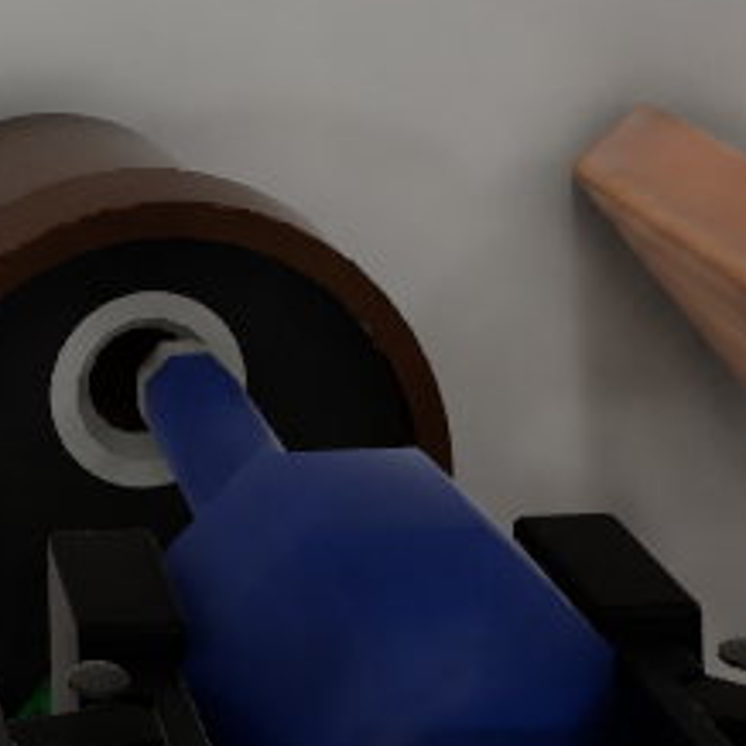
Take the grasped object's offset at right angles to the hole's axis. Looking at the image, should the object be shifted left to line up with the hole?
Yes

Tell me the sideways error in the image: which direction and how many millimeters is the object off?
Right, 2.9 mm

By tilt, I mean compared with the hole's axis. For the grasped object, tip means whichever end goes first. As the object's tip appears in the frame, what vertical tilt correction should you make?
Tip tilted up

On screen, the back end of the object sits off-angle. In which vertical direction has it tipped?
Up

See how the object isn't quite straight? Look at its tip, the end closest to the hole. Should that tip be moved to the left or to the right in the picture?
Left

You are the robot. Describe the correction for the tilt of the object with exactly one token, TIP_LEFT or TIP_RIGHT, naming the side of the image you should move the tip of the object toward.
TIP_LEFT

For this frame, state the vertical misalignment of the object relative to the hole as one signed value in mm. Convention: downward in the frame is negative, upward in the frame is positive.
+1.7 mm

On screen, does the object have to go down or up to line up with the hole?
Down

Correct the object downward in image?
Yes
